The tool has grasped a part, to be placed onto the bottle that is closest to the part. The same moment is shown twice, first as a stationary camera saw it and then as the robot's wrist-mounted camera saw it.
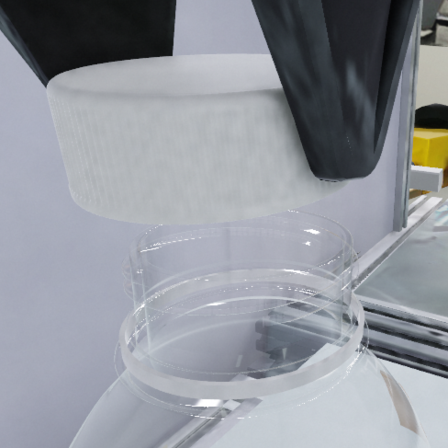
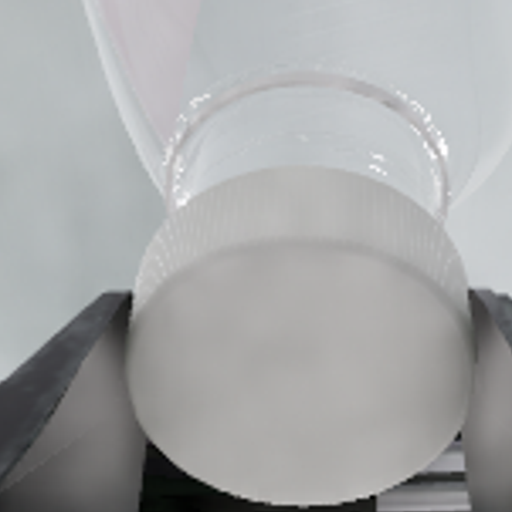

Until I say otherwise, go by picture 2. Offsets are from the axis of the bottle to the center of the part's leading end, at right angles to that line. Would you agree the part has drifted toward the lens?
Yes
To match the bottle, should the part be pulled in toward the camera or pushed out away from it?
Pushed out
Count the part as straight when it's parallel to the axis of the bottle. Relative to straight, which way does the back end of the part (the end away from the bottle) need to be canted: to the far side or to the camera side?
Far side
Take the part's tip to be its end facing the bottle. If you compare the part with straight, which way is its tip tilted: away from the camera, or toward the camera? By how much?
Away from the camera, 7.2 degrees
